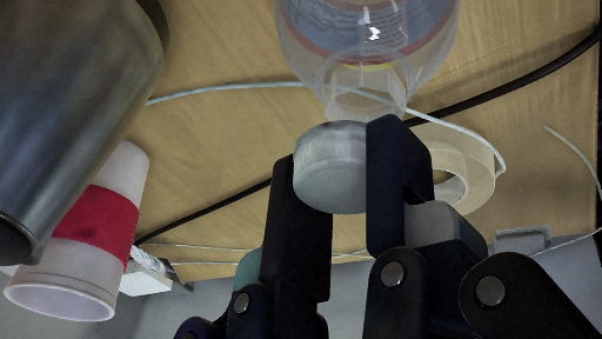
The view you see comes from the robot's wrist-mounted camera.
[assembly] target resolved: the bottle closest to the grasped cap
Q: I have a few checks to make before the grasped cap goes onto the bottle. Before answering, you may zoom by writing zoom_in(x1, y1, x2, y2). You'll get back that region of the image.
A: zoom_in(240, 40, 460, 260)
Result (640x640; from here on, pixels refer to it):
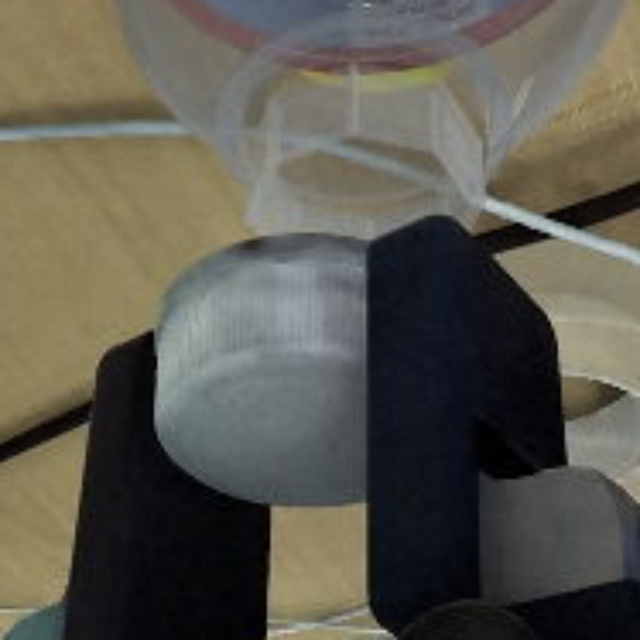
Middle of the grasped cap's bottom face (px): (306, 329)
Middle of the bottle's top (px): (362, 211)
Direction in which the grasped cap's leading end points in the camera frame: [0.07, -0.82, 0.56]
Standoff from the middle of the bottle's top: 12 mm
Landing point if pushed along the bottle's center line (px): (310, 232)
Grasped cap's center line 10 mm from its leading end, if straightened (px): (303, 416)

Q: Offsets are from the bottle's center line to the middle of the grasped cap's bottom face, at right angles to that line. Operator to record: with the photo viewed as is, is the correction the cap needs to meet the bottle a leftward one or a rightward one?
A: Rightward

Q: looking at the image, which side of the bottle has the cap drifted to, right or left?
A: left

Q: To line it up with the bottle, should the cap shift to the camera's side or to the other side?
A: the camera's side
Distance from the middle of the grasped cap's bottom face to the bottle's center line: 6 mm
